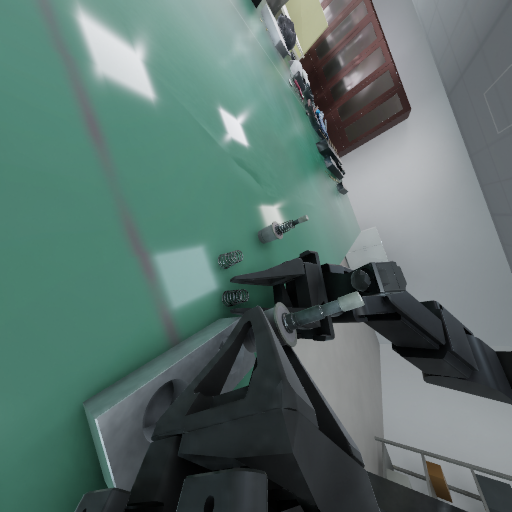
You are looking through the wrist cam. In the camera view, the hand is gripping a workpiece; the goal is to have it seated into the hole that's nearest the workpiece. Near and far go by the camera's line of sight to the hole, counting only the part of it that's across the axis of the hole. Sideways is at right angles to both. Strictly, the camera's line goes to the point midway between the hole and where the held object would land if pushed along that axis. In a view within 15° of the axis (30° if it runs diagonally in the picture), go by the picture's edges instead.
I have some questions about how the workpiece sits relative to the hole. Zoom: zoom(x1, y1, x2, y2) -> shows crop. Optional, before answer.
zoom(190, 230, 400, 440)
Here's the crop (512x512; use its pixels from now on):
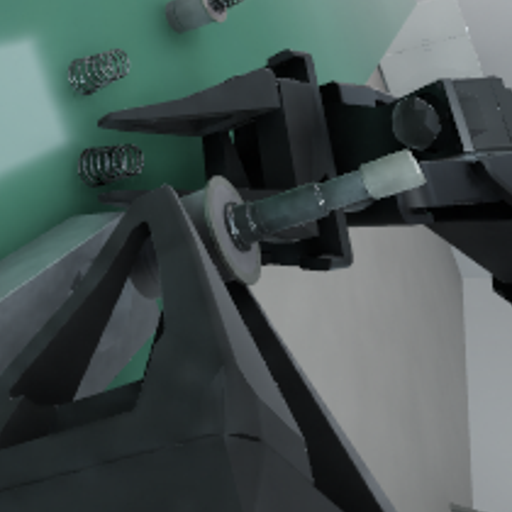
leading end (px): (145, 257)
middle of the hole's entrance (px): (101, 301)
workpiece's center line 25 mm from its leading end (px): (213, 234)
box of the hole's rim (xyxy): [67, 255, 131, 352]
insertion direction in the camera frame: [-0.76, 0.28, 0.59]
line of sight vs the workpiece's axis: 57°
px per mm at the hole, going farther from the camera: 2.2
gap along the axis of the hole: 23 mm
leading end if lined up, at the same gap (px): (152, 305)
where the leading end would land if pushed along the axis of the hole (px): (97, 257)
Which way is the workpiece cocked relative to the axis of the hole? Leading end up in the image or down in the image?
down
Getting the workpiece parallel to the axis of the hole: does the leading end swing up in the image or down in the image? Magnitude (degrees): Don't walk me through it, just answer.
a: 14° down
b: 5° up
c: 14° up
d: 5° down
c
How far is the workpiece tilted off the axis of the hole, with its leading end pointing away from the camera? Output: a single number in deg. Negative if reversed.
-7
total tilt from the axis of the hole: 16°
